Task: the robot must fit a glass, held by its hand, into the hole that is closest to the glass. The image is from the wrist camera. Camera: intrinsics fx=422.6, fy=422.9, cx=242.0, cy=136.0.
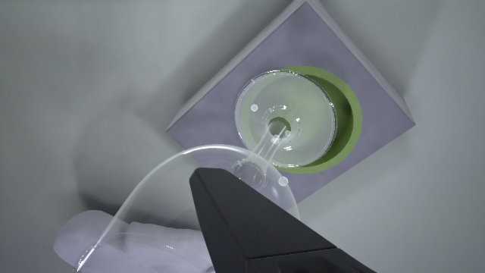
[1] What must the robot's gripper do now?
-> Swing the glass's rear end 9° right and 4° farther from the camera, pivoting on its leading end. Move the glass 0.88 cm right and 0.34 cm farther from the camera. Then slide it straight in.
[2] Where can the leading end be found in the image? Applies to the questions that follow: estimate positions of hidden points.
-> (284, 120)
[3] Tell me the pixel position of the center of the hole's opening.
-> (300, 123)
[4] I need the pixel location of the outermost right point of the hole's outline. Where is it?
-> (352, 129)
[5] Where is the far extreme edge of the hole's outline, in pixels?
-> (294, 166)
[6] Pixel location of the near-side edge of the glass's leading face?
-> (290, 69)
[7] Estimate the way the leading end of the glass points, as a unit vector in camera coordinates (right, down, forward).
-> [0.31, -0.38, 0.87]
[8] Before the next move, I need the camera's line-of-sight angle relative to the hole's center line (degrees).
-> 26
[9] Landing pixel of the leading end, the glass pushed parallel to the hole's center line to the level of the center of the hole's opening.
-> (284, 115)
